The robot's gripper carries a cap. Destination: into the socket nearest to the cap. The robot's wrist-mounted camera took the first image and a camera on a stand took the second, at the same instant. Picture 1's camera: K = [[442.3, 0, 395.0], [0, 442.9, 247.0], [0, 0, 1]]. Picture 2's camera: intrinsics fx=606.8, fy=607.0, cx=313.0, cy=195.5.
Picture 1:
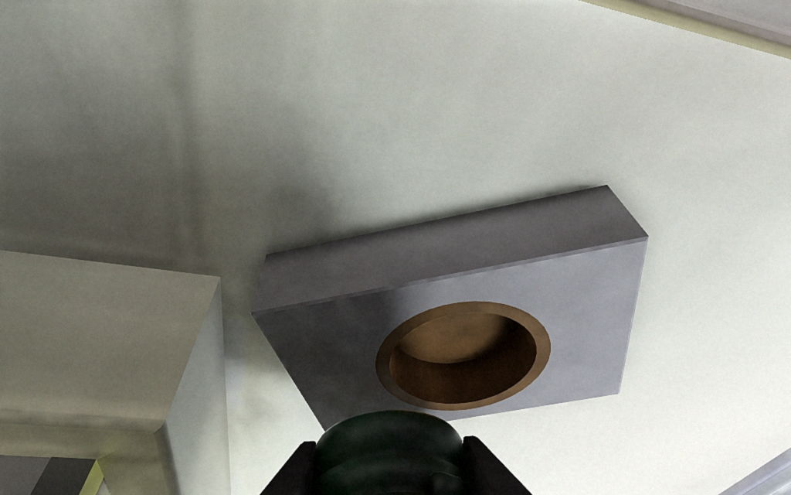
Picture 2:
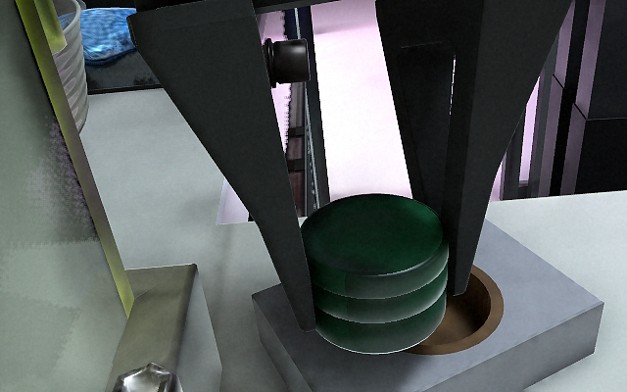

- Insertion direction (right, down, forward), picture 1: [-0.05, -0.63, 0.78]
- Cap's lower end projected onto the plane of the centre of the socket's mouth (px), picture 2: (377, 345)
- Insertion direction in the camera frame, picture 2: [0.09, 0.85, 0.52]
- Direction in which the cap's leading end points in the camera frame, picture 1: [-0.05, -0.62, 0.78]
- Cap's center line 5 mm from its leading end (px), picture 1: (389, 470)
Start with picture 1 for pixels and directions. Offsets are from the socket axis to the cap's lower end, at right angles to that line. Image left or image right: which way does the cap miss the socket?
Image left
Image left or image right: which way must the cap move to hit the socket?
Image right
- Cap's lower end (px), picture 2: (375, 304)
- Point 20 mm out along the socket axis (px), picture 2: (425, 241)
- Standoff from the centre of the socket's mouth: 14 mm
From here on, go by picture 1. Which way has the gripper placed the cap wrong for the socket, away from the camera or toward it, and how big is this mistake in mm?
Away from the camera, 10 mm.
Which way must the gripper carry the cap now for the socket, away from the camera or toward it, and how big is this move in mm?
Toward the camera, 10 mm.
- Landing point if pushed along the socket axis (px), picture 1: (386, 395)
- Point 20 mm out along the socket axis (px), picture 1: (478, 442)
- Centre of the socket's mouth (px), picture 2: (425, 298)
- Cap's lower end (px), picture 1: (388, 449)
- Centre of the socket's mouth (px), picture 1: (462, 362)
